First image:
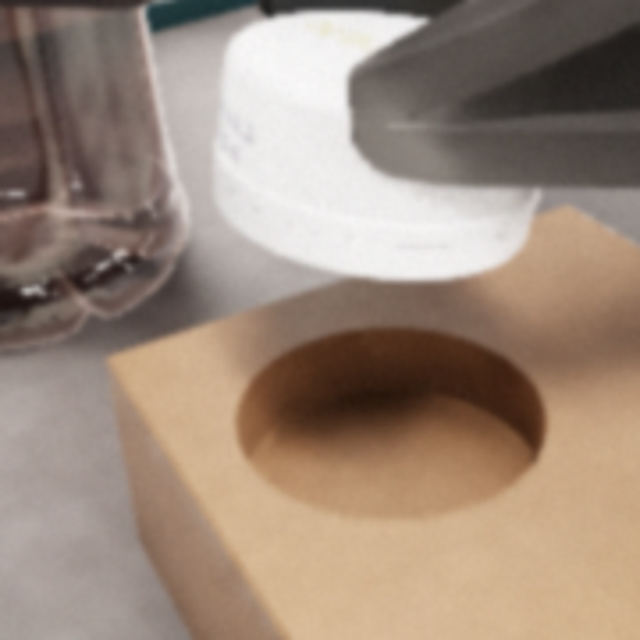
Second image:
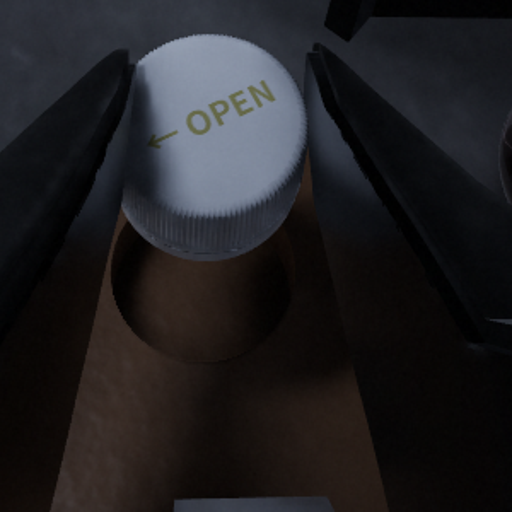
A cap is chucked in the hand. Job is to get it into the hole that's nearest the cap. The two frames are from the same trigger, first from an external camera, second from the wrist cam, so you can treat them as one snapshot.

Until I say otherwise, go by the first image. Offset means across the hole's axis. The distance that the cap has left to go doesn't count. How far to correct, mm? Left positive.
-0.8 mm

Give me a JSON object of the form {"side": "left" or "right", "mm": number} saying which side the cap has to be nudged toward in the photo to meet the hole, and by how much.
{"side": "right", "mm": 0.8}

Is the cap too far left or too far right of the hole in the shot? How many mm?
Left, 0.8 mm

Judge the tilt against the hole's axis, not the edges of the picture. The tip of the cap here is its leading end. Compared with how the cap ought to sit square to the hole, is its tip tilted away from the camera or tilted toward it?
Toward it

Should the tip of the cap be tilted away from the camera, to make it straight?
Yes

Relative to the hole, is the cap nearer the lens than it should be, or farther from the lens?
Nearer

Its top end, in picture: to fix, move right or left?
left

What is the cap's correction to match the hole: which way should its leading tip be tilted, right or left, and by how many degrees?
Right, 11 degrees
